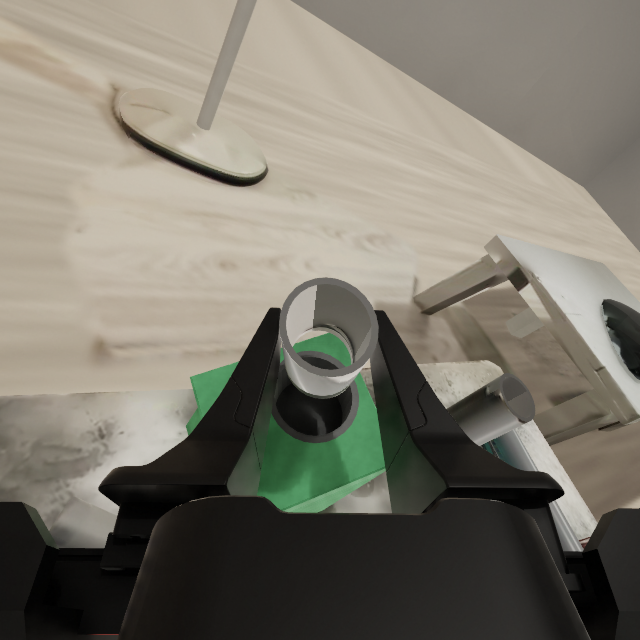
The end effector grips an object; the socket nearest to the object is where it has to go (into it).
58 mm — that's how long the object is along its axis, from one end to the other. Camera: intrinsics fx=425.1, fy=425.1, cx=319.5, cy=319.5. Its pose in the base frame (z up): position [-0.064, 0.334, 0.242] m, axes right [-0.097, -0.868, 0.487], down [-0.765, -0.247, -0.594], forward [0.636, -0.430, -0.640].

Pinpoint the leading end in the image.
[320, 361]
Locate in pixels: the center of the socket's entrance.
[313, 394]
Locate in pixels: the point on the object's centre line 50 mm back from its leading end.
[327, 331]
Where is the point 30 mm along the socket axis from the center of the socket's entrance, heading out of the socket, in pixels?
[318, 373]
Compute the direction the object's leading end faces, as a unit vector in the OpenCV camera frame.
[-0.05, 0.30, 0.95]
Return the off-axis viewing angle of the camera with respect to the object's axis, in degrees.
12°
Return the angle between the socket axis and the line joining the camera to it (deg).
17°
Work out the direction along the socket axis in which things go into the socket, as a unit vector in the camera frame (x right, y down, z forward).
[-0.09, 0.45, 0.89]
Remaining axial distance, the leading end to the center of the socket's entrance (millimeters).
16.0 mm
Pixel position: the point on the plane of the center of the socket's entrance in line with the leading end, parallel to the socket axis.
[317, 373]
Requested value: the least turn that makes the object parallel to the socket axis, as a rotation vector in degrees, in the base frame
[3, 9, -3]
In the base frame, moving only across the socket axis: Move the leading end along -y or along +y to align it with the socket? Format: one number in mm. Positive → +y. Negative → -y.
1.6
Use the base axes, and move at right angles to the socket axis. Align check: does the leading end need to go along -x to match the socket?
Yes
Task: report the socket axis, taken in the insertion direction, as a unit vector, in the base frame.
[0.23, -0.42, -0.88]
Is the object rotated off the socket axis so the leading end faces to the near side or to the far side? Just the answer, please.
Far side
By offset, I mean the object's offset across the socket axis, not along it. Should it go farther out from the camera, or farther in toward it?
Farther in toward the camera, 11.1 mm.
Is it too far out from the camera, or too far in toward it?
Too far out from the camera, 11.1 mm.
